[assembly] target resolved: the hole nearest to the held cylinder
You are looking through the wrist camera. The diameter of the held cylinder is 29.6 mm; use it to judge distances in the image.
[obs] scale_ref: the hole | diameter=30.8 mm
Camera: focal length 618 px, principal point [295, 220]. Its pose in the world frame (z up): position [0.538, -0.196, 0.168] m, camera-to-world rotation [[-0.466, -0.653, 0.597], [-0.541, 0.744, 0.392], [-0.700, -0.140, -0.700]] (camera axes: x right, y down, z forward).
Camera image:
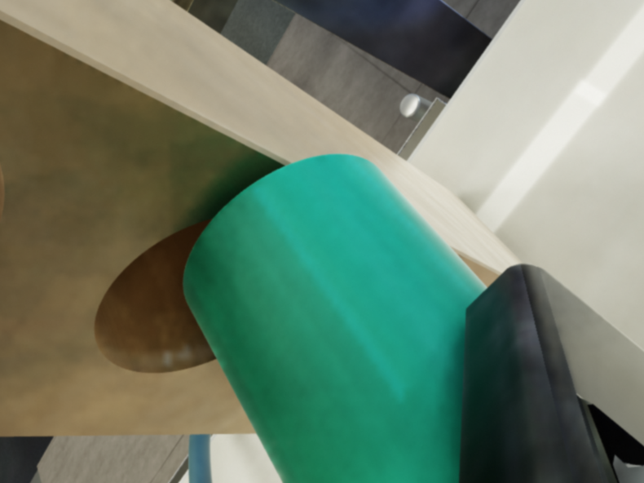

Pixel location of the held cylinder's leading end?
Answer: [288, 242]
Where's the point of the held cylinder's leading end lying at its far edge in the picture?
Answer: [310, 292]
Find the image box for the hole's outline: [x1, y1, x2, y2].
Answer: [94, 213, 308, 372]
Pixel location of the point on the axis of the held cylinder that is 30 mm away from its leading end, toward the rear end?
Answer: [433, 447]
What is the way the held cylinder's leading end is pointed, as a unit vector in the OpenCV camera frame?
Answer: [-0.49, -0.67, 0.55]
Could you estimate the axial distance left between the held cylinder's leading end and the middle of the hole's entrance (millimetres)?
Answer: 3 mm
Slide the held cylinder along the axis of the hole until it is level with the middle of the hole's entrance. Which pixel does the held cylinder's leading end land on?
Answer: [278, 228]
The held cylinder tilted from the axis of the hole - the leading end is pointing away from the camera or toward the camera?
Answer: toward
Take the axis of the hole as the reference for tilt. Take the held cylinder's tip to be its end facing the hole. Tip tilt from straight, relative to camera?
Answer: 3° toward the camera.
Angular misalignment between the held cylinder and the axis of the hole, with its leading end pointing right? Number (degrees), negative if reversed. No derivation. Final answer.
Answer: -1
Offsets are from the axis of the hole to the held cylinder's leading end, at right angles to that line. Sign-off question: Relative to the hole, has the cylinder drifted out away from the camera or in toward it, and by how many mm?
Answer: In toward the camera, 6 mm
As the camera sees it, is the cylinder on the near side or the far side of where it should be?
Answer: the near side
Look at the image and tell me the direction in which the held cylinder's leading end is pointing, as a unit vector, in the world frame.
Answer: [1.00, -0.02, 0.05]
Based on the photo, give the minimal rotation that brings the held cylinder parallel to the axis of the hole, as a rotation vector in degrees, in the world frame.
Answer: [0, 3, 1]
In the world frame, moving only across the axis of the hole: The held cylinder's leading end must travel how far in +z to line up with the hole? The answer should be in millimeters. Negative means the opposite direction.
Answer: 3
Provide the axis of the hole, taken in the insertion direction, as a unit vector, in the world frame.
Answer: [1.00, 0.00, 0.00]
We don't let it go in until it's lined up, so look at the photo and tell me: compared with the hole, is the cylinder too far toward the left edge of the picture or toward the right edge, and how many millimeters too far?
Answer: Toward the right edge, 13 mm
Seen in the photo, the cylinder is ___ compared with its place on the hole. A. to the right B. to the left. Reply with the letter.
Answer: A
